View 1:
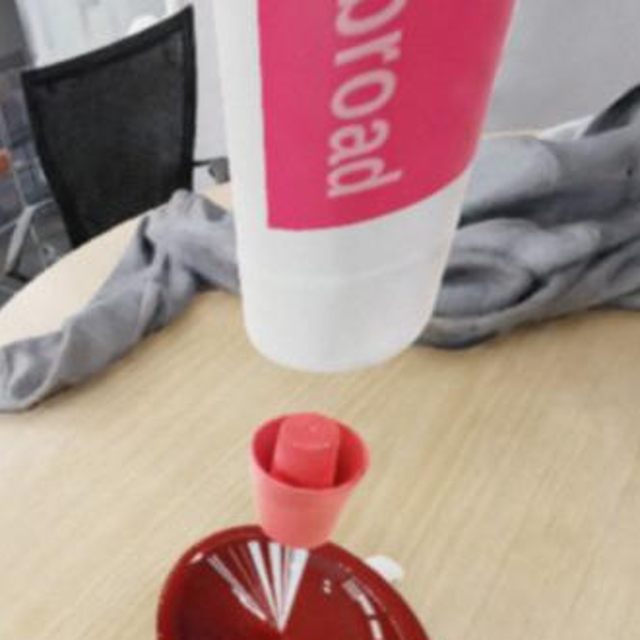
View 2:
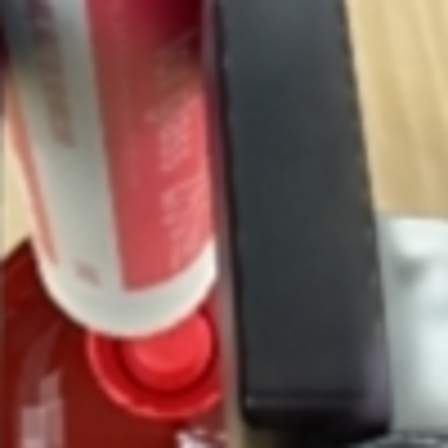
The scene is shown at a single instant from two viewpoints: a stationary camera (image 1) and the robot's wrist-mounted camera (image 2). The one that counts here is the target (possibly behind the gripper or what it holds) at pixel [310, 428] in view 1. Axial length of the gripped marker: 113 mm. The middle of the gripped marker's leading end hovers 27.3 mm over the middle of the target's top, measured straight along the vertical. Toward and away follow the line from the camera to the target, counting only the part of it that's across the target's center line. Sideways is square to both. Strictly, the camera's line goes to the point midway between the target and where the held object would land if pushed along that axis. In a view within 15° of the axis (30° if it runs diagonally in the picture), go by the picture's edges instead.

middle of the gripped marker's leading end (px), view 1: [329, 318]
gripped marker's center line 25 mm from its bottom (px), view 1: [346, 71]
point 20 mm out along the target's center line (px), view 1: [327, 333]
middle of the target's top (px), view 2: [165, 332]
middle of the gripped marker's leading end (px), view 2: [129, 249]
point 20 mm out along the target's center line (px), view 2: [164, 316]
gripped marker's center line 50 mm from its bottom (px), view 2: [107, 61]
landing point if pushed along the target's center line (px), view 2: [134, 280]
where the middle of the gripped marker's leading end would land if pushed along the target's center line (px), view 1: [304, 459]

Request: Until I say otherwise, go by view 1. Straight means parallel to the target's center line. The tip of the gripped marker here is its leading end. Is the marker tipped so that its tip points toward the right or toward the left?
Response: Its tip points toward the right.

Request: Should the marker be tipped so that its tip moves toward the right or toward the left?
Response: Its tip should move toward the left.

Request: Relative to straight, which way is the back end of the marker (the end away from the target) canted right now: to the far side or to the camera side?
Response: Camera side

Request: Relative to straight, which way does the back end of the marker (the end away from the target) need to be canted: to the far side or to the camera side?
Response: Far side

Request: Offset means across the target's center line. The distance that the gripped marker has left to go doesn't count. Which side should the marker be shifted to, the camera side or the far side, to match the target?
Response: The far side, 7.0 mm.

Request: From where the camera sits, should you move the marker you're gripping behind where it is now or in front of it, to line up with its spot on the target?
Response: Behind

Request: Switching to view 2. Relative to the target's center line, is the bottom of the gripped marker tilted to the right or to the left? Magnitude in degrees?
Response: 0°

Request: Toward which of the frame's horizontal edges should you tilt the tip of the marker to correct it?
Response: Toward the top edge

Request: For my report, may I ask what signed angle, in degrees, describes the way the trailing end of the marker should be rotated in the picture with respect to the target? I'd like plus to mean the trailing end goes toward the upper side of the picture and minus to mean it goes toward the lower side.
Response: -8°
